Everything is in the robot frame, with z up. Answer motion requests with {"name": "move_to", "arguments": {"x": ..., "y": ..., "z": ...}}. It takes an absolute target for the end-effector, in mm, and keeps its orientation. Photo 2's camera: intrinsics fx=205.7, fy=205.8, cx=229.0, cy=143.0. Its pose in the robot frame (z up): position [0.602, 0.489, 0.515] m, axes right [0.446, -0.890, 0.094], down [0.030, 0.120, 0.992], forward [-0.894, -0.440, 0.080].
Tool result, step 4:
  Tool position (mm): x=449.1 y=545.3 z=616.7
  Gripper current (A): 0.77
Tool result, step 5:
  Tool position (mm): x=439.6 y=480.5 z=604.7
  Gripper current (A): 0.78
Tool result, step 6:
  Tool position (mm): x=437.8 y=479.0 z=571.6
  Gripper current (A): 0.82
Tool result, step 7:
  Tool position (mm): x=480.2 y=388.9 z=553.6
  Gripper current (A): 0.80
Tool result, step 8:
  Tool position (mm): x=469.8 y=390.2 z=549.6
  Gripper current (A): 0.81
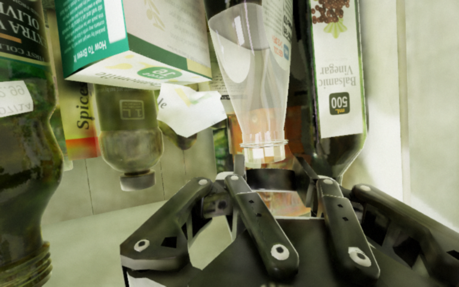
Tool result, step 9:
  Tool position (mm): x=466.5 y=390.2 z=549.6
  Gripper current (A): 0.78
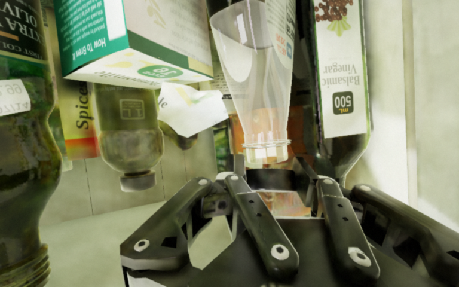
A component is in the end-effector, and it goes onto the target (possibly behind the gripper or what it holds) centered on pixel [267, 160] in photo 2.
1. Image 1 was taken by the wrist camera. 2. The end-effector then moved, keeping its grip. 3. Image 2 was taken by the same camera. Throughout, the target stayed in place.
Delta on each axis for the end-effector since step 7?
x=-13.7 y=1.3 z=-4.0
